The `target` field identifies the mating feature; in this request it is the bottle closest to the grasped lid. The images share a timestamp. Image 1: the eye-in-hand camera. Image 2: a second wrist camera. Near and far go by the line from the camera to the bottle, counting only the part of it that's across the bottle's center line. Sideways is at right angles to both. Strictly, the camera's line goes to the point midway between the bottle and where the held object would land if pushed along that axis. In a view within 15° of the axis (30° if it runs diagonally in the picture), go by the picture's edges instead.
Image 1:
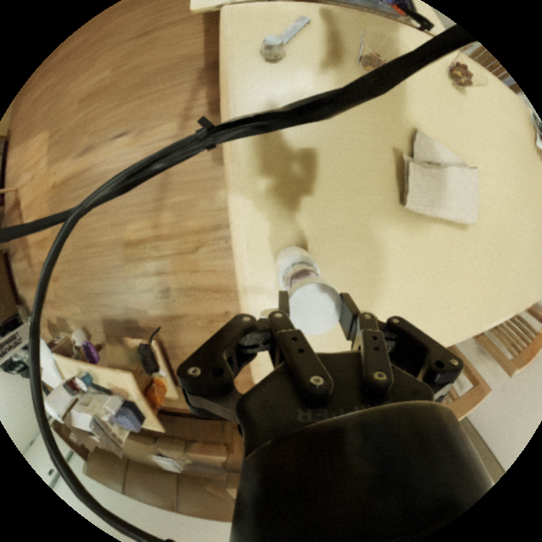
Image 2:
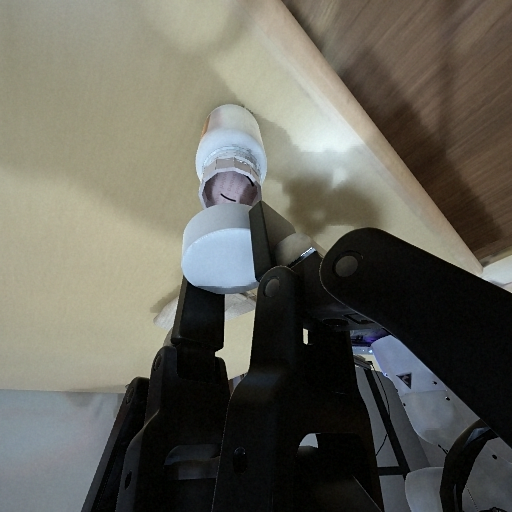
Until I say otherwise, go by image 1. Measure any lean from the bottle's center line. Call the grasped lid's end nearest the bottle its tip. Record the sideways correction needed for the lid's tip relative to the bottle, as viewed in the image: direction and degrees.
Left, 2.3°

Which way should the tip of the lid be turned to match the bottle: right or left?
Left

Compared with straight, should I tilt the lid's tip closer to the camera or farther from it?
Closer to the camera.

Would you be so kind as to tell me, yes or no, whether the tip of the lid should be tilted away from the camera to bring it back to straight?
No

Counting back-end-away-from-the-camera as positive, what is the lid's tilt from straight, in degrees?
-4.9 degrees
